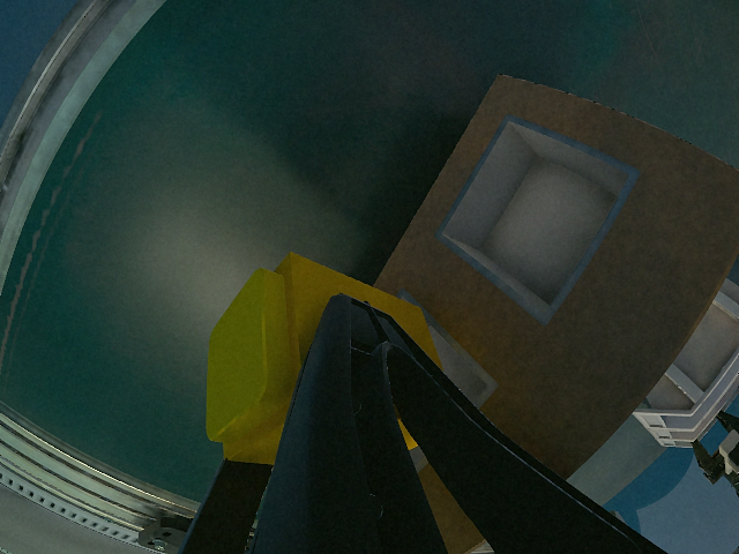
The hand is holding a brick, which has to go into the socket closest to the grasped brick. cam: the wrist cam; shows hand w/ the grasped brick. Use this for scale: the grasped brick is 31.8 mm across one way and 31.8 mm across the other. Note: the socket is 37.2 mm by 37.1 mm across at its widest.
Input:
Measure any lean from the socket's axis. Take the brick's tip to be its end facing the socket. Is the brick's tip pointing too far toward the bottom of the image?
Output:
Yes
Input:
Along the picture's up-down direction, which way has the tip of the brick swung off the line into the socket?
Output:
Downward
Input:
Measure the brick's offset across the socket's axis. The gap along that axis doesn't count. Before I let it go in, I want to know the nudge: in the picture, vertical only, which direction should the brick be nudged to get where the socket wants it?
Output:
Up
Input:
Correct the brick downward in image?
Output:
No
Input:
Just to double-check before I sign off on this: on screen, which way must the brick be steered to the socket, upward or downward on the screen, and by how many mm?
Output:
Upward, 1 mm
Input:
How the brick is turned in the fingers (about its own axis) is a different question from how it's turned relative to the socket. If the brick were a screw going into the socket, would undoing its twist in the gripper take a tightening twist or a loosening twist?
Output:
It would take a loosening twist of 8.3 degrees.
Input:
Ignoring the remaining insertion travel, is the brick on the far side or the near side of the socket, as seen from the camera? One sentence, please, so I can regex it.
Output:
It is on the near side.
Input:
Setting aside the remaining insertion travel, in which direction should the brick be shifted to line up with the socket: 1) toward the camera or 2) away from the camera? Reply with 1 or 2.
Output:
2
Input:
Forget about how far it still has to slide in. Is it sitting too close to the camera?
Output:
Yes
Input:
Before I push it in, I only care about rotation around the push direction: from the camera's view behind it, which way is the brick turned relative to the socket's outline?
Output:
Clockwise
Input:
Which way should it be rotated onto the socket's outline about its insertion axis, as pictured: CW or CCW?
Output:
CCW
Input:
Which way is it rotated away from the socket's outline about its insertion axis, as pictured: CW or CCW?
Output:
CW
